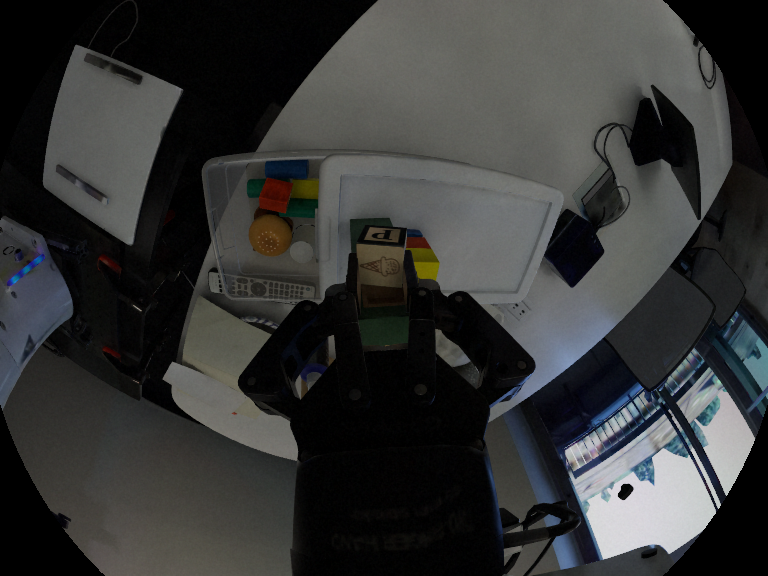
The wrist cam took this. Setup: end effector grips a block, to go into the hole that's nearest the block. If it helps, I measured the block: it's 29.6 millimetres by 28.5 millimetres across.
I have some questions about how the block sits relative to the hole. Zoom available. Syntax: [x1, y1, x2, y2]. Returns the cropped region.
[320, 200, 430, 310]
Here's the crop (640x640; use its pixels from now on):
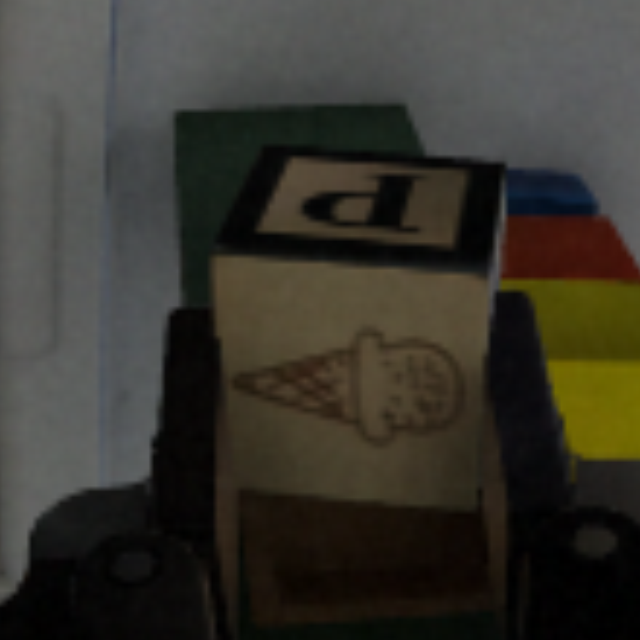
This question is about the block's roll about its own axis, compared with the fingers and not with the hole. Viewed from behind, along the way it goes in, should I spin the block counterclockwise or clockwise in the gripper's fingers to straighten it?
counterclockwise
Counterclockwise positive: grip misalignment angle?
-10°
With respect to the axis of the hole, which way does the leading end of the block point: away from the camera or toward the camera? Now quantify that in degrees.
0 deg
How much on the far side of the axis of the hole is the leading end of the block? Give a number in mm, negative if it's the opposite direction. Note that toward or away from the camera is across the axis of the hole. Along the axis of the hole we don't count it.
0
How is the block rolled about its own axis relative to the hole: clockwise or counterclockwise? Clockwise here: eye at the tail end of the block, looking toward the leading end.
Clockwise
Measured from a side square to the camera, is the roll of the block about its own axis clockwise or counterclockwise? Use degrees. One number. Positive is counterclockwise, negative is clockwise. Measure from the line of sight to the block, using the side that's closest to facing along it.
-8
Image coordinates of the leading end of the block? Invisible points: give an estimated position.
(364, 435)
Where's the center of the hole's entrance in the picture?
(394, 523)
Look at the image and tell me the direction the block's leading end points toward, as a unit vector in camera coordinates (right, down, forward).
[-0.02, 0.81, 0.58]
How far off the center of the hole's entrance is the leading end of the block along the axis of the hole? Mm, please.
13 mm
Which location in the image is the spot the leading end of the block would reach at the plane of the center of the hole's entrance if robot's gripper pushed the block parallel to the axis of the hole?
(362, 523)
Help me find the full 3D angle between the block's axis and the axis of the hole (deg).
0 deg
